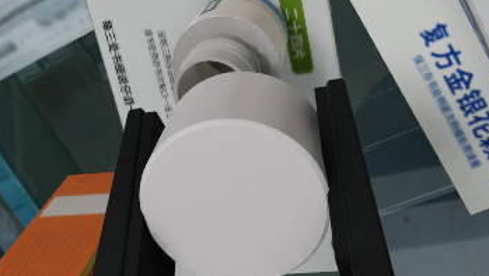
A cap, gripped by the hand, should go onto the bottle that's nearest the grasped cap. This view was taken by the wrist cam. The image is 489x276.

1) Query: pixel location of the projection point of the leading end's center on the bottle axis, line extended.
(180, 158)

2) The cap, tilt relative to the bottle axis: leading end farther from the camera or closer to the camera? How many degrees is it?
Farther, 1.3 degrees

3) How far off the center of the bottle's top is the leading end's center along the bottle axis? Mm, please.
40.9 mm

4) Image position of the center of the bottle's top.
(211, 94)

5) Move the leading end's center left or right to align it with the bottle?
Left

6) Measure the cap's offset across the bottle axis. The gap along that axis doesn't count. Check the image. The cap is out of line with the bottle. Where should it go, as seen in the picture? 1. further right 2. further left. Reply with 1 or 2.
2

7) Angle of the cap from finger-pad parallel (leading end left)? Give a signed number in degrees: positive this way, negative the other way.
0.0

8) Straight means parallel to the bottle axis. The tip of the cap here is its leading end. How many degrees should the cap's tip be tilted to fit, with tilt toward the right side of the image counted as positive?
2.6°

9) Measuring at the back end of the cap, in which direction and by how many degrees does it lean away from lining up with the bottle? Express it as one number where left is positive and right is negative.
-2.6°

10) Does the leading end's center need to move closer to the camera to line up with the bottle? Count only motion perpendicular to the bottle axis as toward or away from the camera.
No

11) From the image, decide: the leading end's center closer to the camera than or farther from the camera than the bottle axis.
Closer

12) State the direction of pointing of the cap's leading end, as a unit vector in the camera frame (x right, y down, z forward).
[0.10, -0.32, 0.94]

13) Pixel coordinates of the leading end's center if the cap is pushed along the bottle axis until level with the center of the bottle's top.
(264, 82)

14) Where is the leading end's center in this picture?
(245, 145)

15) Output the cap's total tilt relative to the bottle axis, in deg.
2.9 degrees
